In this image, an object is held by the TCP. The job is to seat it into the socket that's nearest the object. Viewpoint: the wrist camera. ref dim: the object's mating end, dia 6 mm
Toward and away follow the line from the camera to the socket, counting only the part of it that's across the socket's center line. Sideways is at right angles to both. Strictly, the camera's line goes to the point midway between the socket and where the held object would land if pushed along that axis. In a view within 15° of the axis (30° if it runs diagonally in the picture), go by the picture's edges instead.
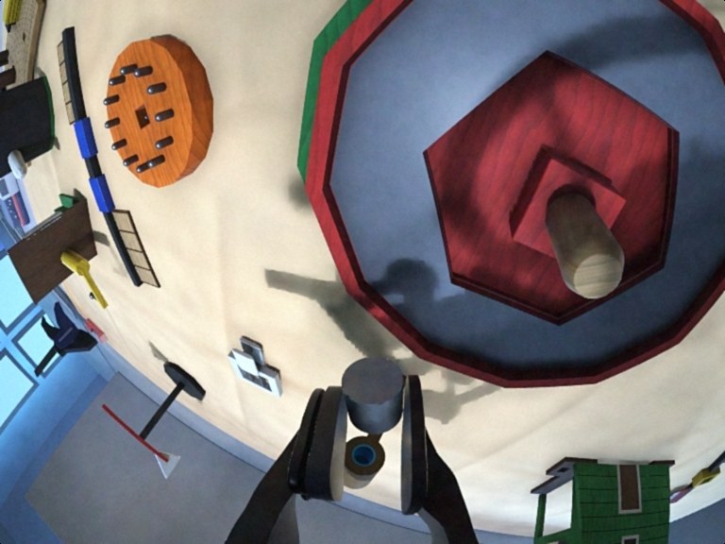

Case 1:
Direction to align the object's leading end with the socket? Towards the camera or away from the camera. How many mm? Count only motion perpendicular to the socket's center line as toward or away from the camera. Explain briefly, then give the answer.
Leading end at (377, 432), socket at (363, 455)
Gap along the axis ≈ 28.8 mm
Pushed straight in, it lands at (367, 452)
Its miss has a component of 4.4 px away from the camera
Scale that way ≈ 1.87 px/mm
Offset = 4.4 / 1.87 = 2.4 mm
Final answer: 2.4 mm towards

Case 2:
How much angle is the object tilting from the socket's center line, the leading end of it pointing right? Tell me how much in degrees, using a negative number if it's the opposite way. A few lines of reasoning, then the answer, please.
Leading end at (377, 432)
30 mm back along its center line: (373, 392)
If it were straight, that would be at (393, 400)
The difference has a component of 21.5 px left
At about 2.97 px/mm, that's 21.5 / 2.97 = 7.2 mm
Its rear end leans asin(7.2 / 30) = 14° that way, so its leading end points right
Final answer: 14

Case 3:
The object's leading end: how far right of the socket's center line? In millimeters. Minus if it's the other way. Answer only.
0.9

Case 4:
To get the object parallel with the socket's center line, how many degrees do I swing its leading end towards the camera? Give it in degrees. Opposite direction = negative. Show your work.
Leading end at (377, 432)
30 mm back along its center line: (373, 392)
If it were straight, that would be at (393, 400)
The difference has a component of 1.0 px away from the camera
At about 2.56 px/mm, that's 1.0 / 2.56 = 0.4 mm
Its rear end leans asin(0.4 / 30) = 1° that way, so its leading end points towards the camera
Final answer: -1
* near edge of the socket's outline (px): (359, 463)
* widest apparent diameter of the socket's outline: 20 px
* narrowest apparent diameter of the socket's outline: 18 px
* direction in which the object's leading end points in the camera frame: [0.08, 0.83, 0.54]
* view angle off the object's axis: 27°
